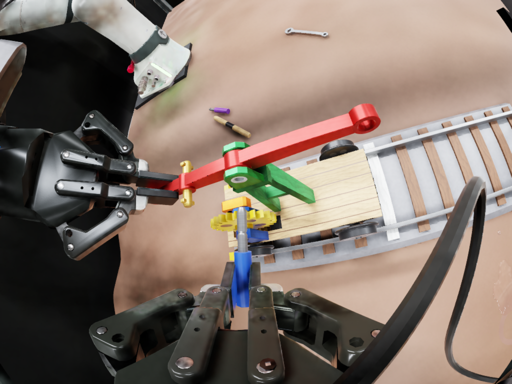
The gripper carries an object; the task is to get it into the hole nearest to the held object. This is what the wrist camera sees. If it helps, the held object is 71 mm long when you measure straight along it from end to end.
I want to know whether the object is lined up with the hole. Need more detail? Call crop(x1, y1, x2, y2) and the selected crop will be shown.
crop(190, 150, 290, 250)
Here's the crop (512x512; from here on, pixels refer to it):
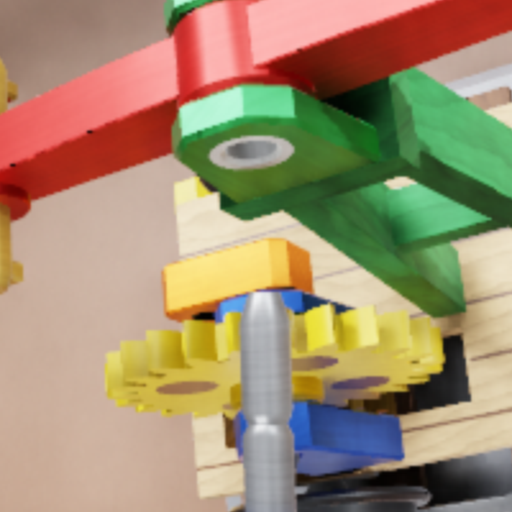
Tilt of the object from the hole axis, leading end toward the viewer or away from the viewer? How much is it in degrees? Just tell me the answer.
Toward, 13°
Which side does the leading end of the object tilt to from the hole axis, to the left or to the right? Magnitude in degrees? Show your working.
Leading end at (264, 292)
20 mm back along its center line: (268, 438)
If it were straight, that would be at (279, 436)
The difference has a component of 11.2 px to the left
At about 7.41 px/mm, that's 11.2 / 7.41 = 1.5 mm
Its tail end leans asin(1.5 / 20) = 4° that way, so its leading end points to the right
=> Right, 4°
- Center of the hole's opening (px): (251, 152)
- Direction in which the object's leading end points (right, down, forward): [-0.03, -0.99, 0.11]
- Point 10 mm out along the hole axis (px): (257, 218)
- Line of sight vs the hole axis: 67°
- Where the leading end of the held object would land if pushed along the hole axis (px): (250, 157)
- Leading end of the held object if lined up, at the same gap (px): (264, 288)
